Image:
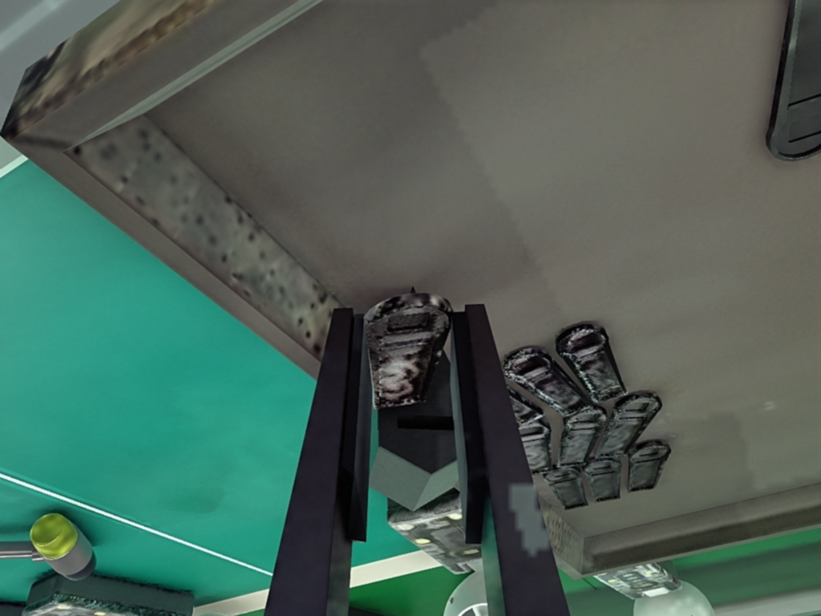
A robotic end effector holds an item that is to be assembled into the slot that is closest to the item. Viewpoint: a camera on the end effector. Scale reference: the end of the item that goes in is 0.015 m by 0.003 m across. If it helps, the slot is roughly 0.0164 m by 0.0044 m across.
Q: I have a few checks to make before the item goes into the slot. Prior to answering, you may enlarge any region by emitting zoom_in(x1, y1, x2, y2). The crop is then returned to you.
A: zoom_in(260, 240, 520, 500)
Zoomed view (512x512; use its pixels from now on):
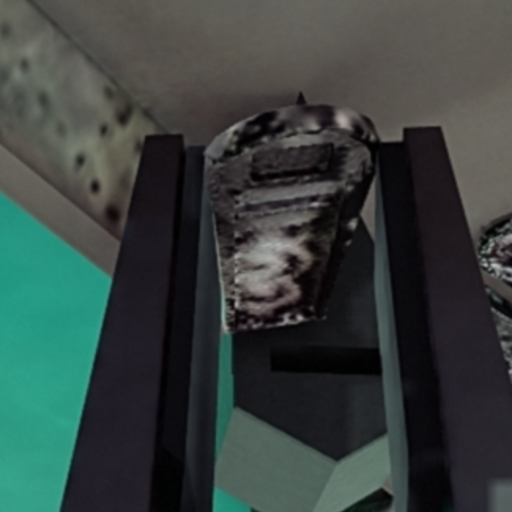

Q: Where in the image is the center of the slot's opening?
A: (326,359)

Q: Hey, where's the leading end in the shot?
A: (273,317)

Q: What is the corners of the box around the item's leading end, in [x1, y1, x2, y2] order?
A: [221, 299, 326, 335]

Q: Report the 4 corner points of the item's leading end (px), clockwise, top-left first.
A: (221,315), (321,299), (326,319), (224,335)

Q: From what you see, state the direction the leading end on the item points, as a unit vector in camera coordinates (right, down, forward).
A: [-0.06, 0.50, 0.87]

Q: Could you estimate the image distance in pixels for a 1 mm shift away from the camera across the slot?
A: 6.1

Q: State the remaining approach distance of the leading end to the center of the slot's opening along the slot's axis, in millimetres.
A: 2.1 mm

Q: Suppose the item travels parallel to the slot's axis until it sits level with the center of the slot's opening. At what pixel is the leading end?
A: (271,325)

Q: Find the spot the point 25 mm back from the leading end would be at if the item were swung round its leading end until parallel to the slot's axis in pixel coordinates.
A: (309,213)

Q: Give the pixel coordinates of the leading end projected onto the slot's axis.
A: (330,352)

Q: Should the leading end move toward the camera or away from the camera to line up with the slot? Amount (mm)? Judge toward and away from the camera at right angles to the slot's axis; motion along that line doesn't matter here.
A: toward, 1.9 mm

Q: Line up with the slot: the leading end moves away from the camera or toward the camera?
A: toward

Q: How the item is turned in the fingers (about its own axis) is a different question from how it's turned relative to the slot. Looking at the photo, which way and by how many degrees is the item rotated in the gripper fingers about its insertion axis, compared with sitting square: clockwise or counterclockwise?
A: counterclockwise, 9.1°

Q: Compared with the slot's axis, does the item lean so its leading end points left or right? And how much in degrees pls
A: right, 3.9°

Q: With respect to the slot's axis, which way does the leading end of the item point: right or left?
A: right

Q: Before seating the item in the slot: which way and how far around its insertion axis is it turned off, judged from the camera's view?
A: counterclockwise 7.9°

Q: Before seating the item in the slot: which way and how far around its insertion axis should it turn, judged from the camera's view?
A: clockwise 7.9°

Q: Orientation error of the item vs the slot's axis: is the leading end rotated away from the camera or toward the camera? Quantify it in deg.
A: away, 12.8°

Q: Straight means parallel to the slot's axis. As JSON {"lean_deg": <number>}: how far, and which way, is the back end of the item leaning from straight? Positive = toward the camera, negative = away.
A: {"lean_deg": 12.8}
